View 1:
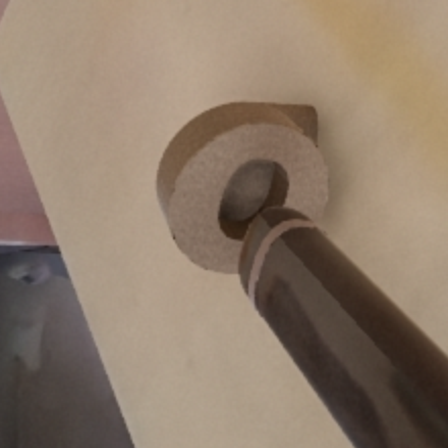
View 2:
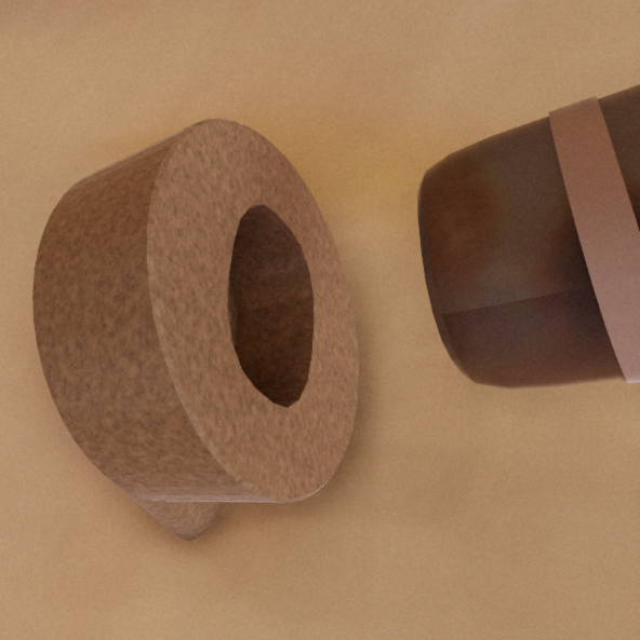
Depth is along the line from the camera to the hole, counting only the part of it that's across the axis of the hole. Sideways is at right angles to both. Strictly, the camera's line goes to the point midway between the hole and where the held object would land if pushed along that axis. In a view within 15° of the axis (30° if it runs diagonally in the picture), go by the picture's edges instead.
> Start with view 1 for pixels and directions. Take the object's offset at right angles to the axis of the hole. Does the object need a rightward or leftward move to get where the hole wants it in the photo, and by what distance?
Rightward, 4 mm
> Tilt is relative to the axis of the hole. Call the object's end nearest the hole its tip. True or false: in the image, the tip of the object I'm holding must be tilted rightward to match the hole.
True
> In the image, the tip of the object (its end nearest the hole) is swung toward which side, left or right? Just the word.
left
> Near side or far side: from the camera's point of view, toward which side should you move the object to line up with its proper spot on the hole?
Near side
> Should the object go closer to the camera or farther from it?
Closer
